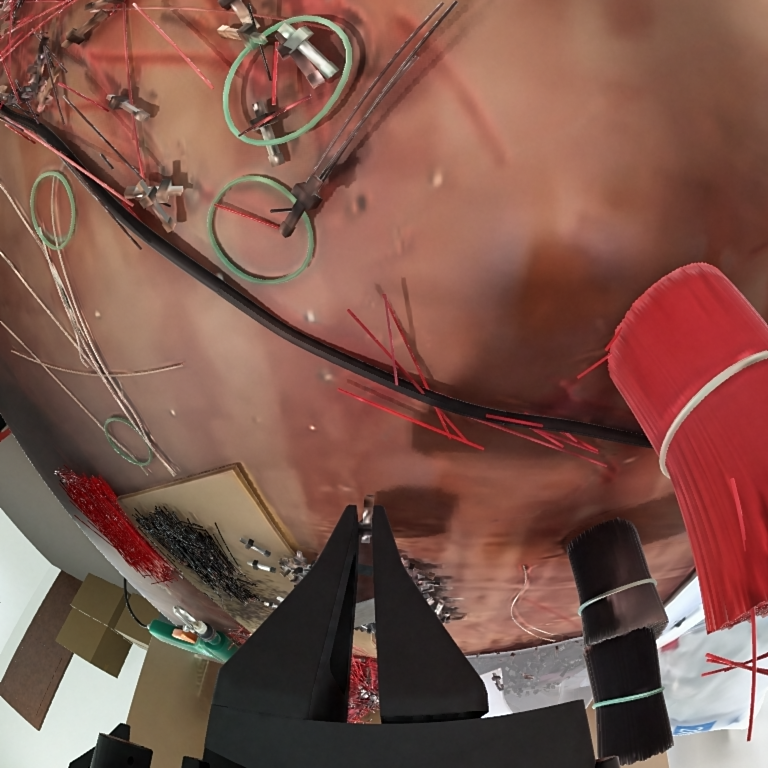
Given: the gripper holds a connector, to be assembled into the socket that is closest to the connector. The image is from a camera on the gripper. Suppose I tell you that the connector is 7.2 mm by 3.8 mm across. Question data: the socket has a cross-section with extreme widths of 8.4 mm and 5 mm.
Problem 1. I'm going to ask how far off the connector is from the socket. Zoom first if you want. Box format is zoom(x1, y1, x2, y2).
zoom(310, 460, 440, 590)
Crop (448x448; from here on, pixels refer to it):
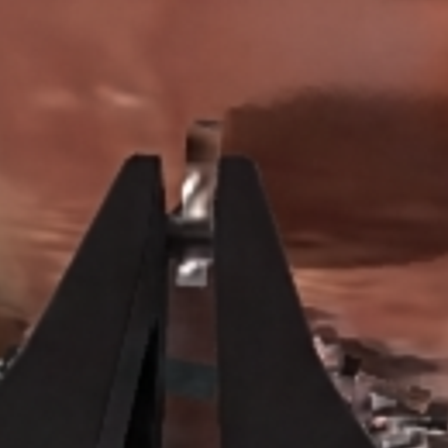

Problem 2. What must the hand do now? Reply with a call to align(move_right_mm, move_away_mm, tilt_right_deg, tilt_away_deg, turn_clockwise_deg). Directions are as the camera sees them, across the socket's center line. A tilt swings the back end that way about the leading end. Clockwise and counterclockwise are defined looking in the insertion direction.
align(0.2, 0.2, 2, -18, 6)

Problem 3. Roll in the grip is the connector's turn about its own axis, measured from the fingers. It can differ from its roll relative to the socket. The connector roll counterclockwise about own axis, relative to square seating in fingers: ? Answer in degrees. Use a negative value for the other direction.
0

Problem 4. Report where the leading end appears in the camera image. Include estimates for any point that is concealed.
(191, 281)

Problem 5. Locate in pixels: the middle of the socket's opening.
(180, 377)

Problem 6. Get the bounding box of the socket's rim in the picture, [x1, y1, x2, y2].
[141, 354, 218, 402]

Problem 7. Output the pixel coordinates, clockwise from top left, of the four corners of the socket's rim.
(149, 354), (218, 366), (212, 402), (141, 389)

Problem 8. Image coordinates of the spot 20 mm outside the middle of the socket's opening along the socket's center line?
(191, 294)

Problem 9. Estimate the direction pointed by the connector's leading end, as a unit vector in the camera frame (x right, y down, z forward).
[-0.09, 0.95, 0.29]

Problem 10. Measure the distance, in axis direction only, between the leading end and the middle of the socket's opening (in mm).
23.0 mm

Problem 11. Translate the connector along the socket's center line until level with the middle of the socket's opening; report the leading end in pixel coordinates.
(179, 379)

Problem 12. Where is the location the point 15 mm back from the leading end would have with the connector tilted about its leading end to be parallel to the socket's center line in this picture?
(201, 202)
